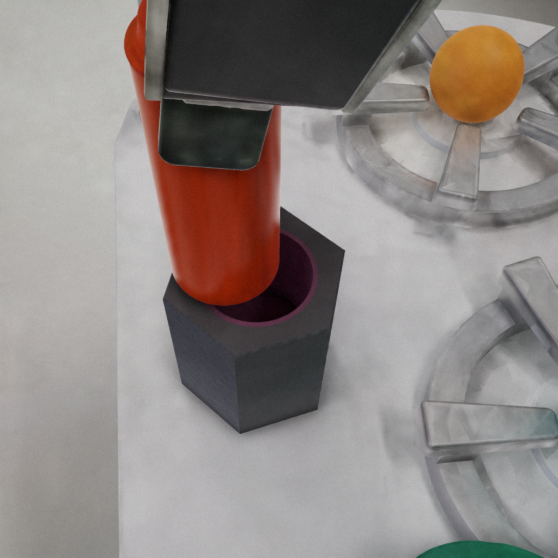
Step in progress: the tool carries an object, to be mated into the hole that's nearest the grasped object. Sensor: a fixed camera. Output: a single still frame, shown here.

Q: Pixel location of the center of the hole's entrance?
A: (256, 273)
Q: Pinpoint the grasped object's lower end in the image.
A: (225, 260)
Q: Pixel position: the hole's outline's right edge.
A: (312, 270)
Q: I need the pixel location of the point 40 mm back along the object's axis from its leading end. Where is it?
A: (217, 176)
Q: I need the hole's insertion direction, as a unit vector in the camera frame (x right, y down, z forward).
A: [-0.02, 0.56, 0.83]
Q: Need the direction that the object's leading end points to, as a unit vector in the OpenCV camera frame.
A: [-0.01, 0.56, 0.83]
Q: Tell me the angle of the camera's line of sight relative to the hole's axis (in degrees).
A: 34°
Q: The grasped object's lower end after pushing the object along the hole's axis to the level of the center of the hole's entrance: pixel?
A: (225, 265)
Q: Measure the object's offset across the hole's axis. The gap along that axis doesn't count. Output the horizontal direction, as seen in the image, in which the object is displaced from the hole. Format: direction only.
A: left
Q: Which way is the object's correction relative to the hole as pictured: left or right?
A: Right
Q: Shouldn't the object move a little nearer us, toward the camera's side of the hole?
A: Yes
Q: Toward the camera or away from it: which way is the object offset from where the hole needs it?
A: Away
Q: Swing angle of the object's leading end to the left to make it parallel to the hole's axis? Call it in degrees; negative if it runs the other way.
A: 1
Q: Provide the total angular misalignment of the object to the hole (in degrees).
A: 1°
